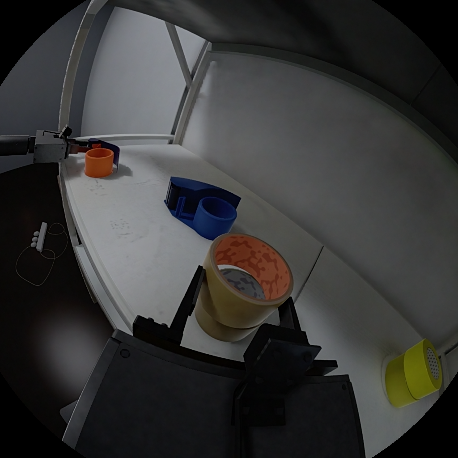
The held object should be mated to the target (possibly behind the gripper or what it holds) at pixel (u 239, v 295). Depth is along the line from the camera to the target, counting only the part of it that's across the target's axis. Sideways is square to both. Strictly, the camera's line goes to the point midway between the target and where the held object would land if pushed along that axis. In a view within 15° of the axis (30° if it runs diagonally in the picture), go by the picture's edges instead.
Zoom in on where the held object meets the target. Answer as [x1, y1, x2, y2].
[150, 230, 320, 400]
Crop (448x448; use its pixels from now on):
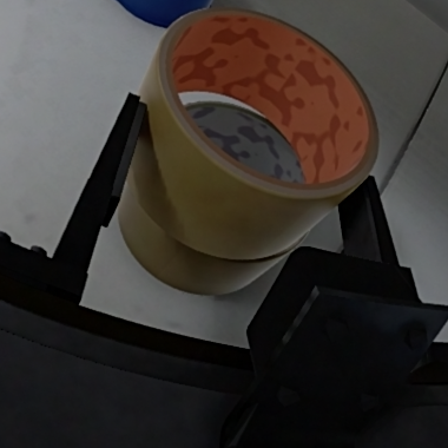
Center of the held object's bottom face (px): (223, 162)
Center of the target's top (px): (235, 174)
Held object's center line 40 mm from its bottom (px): (267, 102)
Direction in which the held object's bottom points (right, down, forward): [-0.37, 0.75, 0.54]
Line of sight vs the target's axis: 39.5 degrees
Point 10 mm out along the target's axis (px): (244, 162)
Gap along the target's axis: 14.5 mm
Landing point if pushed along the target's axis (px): (210, 179)
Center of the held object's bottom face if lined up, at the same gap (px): (248, 157)

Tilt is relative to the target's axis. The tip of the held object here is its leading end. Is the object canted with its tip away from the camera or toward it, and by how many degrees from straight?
Tip toward the camera, 1.6°

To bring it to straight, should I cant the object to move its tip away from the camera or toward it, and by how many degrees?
Tip away from the camera, 1.6°

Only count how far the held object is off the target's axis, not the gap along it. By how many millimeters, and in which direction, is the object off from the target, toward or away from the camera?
10.7 mm toward the camera
